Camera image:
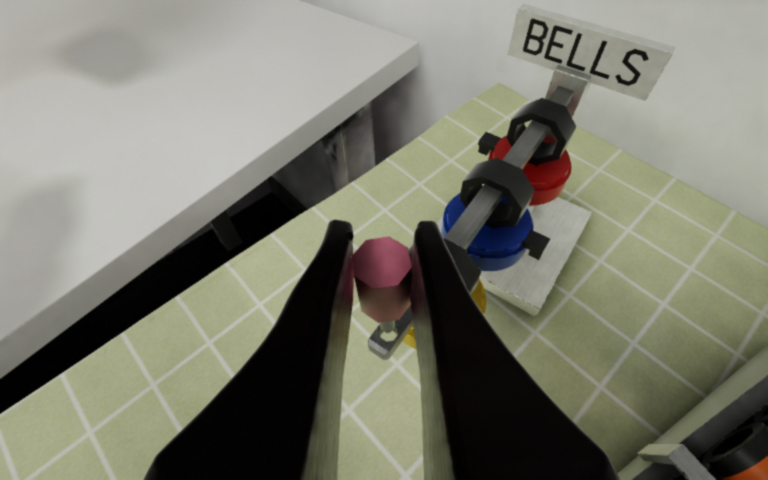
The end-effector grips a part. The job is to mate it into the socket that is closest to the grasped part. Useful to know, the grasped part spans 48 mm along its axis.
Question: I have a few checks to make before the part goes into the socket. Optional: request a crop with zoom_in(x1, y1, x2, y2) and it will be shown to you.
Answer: zoom_in(320, 260, 420, 360)
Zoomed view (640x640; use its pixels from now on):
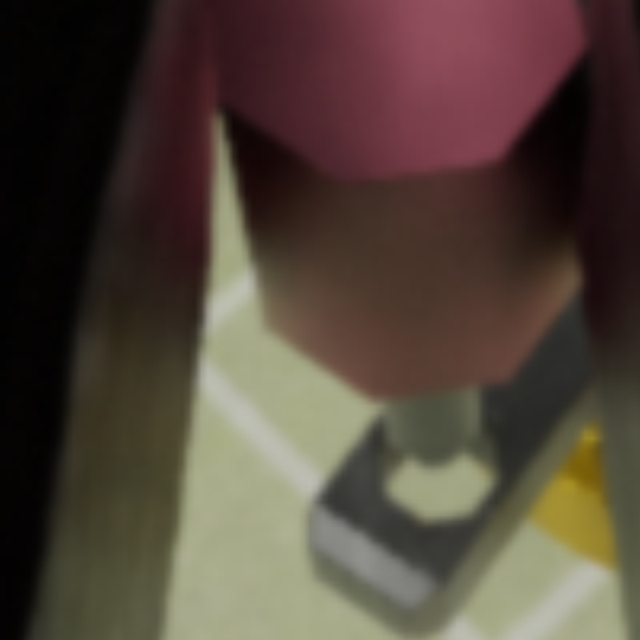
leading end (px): (434, 451)
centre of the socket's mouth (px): (439, 459)
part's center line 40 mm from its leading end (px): (402, 103)
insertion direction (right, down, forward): [0.03, 0.57, 0.82]
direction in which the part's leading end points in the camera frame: [0.04, 0.55, 0.83]
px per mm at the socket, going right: 17.9
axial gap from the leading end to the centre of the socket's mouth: 2 mm
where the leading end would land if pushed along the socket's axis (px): (435, 468)
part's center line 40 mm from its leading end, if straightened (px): (415, 87)

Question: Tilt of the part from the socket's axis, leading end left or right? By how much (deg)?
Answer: right, 1°

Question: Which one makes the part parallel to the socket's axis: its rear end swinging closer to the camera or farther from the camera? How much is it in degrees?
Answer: farther, 1°

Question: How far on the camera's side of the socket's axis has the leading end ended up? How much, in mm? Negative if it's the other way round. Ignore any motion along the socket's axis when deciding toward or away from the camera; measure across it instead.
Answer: 1
